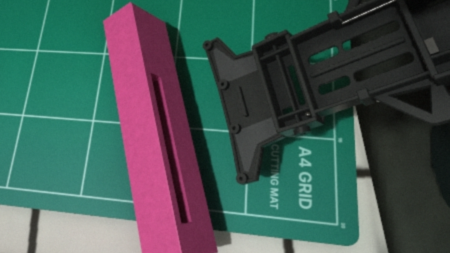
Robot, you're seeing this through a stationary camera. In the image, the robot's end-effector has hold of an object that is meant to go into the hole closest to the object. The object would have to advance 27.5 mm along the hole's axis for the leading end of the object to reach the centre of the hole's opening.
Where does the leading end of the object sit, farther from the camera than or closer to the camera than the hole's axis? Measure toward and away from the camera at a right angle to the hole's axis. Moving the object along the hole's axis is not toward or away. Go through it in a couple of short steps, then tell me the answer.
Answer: Leading end at (220, 110), hole at (170, 144)
Gap along the axis ≈ 27.5 mm
Pushed straight in, it lands at (177, 128)
Its miss has a component of 12.7 px farther from the camera
Scale that way ≈ 0.94 px/mm
Offset = 12.7 / 0.94 = 13.5 mm
So: farther

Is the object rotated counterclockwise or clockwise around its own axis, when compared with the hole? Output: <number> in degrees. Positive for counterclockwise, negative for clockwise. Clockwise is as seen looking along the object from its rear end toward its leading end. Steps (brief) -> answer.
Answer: Across its leading end, its midline runs from (204, 45) to (239, 185)
Matched to the hole, that would run from (204, 45) to (239, 184)
So it's rolled about 1° counterclockwise
So: 1

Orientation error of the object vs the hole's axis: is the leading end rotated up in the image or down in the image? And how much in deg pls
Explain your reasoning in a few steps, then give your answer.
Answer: Leading end at (220, 110)
50 mm back along its center line: (319, 71)
If it were straight, that would be at (318, 69)
The difference has a component of 2.1 px down in the image
At about 2.25 px/mm, that's 2.1 / 2.25 = 0.9 mm
Its rear end leans asin(0.9 / 50) = 1° that way, so its leading end points up in the image
So: up, 1°
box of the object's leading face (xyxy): [201, 43, 242, 185]
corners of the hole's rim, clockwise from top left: (150, 72), (160, 76), (191, 223), (181, 223)
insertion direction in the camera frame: [-0.74, 0.35, 0.57]
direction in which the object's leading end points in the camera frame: [-0.75, 0.34, 0.57]
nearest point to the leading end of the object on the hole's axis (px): (215, 126)
